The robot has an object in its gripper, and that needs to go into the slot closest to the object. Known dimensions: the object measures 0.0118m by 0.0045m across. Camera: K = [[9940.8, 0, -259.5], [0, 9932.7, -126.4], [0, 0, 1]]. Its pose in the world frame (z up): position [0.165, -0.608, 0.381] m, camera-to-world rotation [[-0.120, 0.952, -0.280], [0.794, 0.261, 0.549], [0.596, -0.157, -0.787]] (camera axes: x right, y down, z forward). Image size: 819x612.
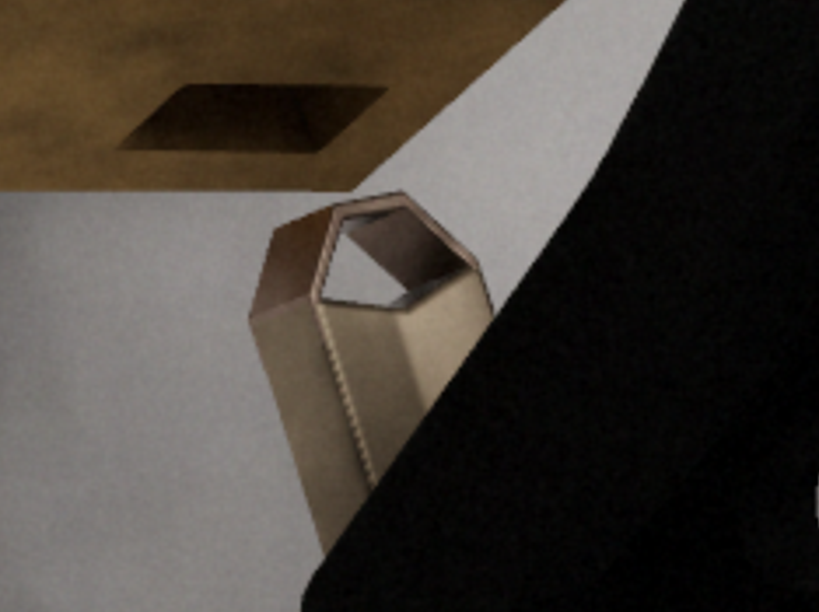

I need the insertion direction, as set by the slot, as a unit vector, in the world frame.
[-0.88, -0.25, -0.41]
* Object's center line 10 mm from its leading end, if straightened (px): (416, 393)

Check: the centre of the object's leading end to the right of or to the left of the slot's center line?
Right

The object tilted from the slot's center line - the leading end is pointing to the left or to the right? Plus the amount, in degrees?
5° right

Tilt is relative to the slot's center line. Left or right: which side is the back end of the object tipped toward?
Left
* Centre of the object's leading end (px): (338, 209)
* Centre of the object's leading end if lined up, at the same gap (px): (292, 213)
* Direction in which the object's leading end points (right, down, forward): [-0.29, -0.94, 0.15]

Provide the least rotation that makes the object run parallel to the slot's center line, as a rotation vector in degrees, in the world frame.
[7, -14, -7]

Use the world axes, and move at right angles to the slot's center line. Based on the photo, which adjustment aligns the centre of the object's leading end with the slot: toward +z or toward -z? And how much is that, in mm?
0 mm
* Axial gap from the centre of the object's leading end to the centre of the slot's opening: 5 mm

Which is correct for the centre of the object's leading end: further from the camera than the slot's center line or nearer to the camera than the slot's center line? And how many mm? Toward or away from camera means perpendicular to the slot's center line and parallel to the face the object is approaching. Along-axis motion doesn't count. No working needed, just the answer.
2 mm further

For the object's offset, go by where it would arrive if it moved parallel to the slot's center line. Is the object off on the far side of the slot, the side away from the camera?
Yes
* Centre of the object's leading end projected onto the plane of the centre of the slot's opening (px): (298, 115)

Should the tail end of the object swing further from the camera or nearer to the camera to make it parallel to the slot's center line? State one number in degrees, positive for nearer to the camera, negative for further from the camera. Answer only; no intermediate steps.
+16

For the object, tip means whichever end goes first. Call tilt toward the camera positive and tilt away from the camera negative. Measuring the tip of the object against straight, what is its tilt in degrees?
+16°
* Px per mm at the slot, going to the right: 21.4

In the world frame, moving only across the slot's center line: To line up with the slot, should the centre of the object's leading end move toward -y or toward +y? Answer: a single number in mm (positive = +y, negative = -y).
-3
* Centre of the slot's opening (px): (252, 118)
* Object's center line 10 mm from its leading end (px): (402, 413)
